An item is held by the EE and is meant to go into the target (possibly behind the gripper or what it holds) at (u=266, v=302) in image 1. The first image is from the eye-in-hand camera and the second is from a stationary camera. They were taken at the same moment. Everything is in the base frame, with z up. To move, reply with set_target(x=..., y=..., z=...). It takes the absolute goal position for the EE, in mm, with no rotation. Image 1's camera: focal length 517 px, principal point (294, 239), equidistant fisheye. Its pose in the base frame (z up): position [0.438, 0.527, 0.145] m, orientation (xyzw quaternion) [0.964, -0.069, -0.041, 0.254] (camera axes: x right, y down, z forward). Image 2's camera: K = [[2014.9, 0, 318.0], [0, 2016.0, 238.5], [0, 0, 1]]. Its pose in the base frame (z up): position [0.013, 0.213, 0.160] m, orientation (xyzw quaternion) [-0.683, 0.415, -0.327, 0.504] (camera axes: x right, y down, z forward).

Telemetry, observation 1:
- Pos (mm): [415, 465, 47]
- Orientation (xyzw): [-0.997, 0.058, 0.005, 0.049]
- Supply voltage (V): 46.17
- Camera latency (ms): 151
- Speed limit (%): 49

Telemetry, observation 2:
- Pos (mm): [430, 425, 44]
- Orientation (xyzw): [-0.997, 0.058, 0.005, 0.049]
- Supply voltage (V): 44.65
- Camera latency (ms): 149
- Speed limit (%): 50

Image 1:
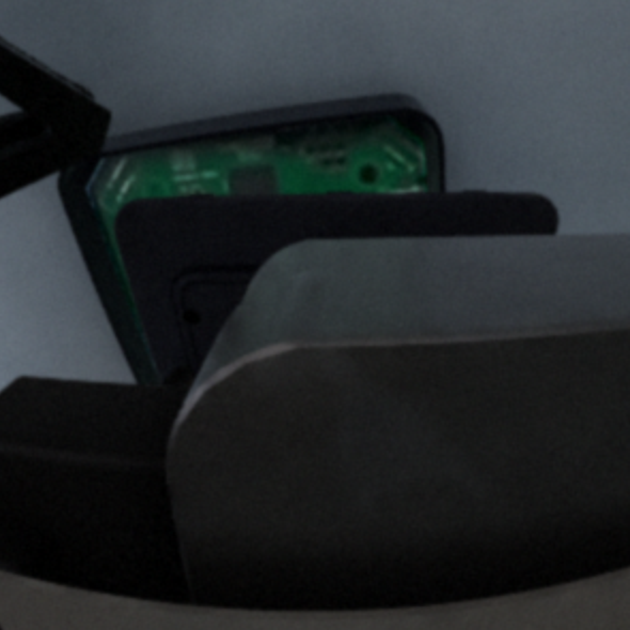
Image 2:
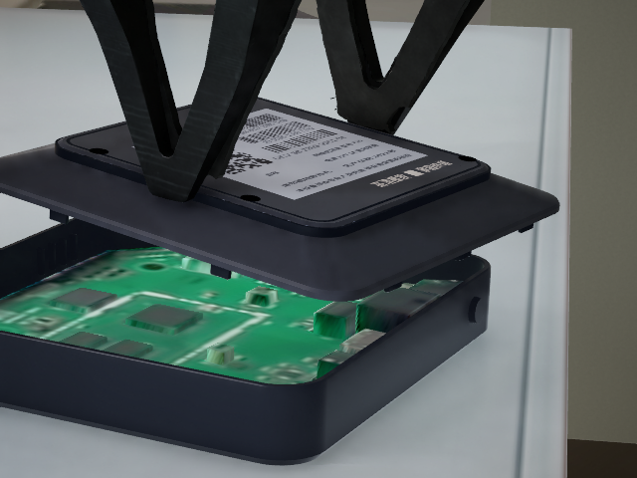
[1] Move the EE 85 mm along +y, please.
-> set_target(x=430, y=510, z=44)

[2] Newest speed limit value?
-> 50%
